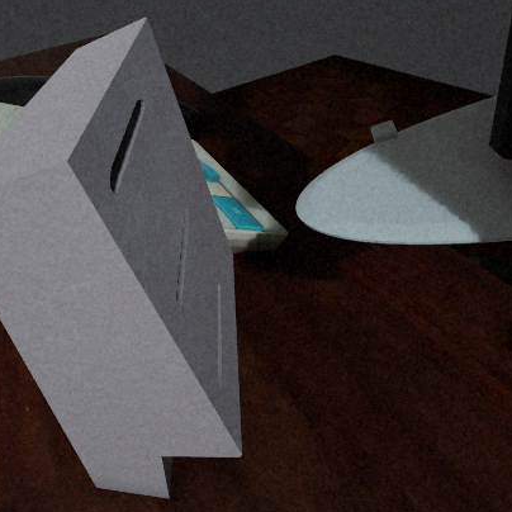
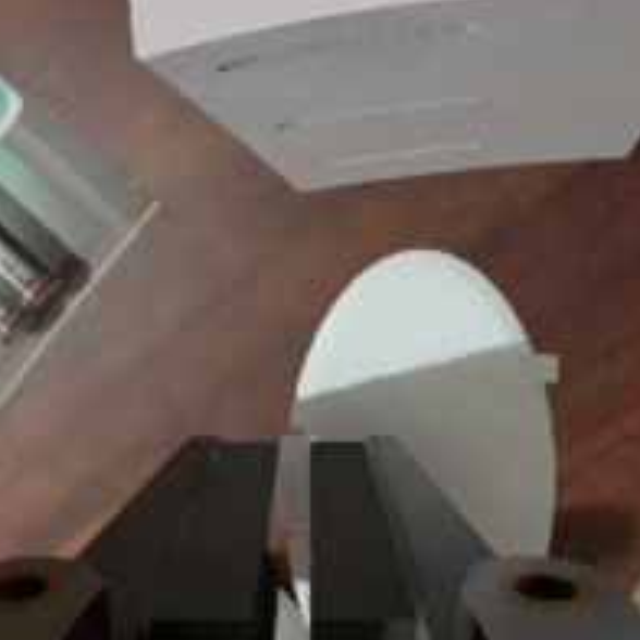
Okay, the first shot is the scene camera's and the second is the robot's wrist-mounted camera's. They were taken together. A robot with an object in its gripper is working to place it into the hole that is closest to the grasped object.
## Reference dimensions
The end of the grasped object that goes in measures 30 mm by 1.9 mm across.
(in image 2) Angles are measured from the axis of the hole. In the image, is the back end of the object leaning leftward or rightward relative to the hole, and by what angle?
Leftward, 7°

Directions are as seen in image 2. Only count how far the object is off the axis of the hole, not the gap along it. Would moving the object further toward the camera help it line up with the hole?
No

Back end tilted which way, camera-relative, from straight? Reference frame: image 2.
Toward the camera.

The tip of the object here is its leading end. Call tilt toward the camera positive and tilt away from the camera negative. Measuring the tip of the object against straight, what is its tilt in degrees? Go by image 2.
-8°

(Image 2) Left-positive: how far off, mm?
-4.2 mm

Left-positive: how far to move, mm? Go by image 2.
4.2 mm

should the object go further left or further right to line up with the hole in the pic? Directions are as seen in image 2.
further left
